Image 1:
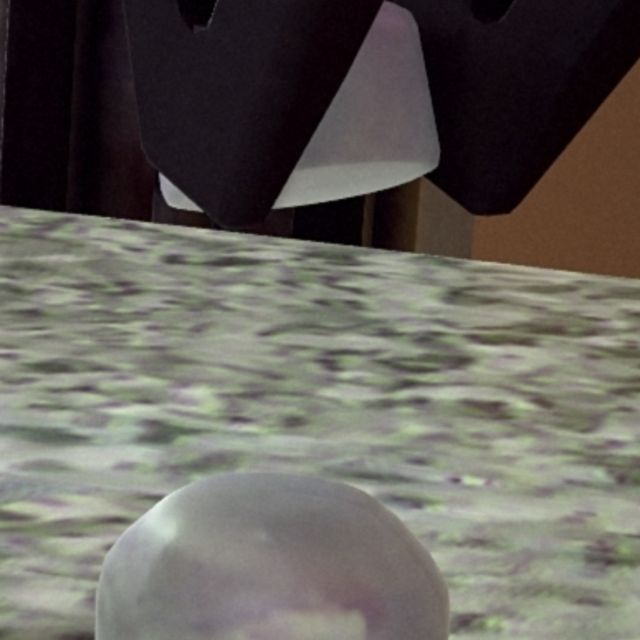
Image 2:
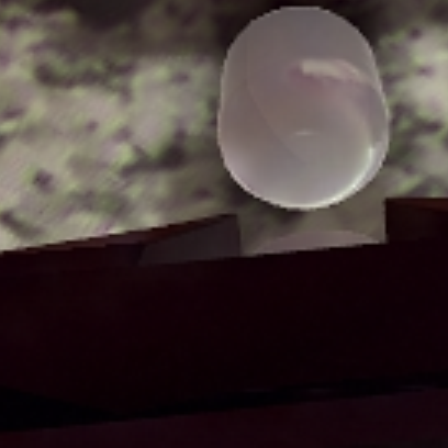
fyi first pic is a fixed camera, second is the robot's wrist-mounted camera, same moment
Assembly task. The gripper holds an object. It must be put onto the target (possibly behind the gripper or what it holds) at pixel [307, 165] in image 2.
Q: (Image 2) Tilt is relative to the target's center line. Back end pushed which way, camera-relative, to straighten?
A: Toward the camera.
